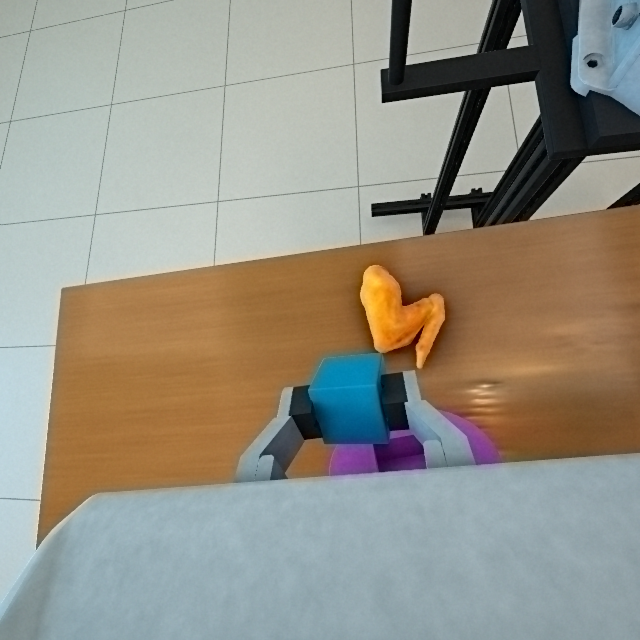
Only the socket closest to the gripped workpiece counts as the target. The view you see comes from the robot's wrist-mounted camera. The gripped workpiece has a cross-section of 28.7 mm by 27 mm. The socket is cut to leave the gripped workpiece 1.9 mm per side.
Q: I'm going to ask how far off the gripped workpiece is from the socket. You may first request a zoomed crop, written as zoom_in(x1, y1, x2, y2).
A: zoom_in(260, 330, 550, 620)
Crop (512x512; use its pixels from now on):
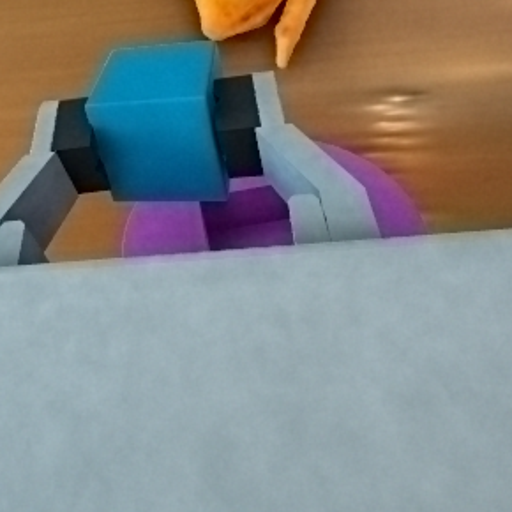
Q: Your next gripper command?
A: Turn the gripped workpiece 13 deg anticlockwise, as seen from its tail end. Shift the gripped workpiece 19 mm to the right and 2 mm away from the viewer. Then slide it straight in.
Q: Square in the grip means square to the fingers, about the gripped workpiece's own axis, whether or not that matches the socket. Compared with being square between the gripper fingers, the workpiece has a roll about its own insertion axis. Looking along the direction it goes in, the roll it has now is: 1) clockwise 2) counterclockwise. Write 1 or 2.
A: 1
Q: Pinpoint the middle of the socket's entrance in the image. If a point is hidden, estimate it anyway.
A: (263, 226)
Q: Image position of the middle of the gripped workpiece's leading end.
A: (176, 165)
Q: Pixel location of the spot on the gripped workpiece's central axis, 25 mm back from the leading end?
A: (156, 83)
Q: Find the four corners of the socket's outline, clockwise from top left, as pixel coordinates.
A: (198, 197), (306, 178), (343, 262), (212, 283)
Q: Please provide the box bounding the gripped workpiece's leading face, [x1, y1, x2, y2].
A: [112, 130, 235, 203]
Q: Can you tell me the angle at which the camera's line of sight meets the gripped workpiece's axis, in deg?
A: 52 deg
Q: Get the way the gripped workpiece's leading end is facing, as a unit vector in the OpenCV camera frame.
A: [0.24, 0.91, 0.32]
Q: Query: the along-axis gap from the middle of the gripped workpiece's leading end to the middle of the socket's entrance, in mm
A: 27 mm
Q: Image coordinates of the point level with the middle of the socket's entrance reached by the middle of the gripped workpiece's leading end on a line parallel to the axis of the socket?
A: (196, 243)
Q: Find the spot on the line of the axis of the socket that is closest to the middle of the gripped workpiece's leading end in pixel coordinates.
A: (247, 147)
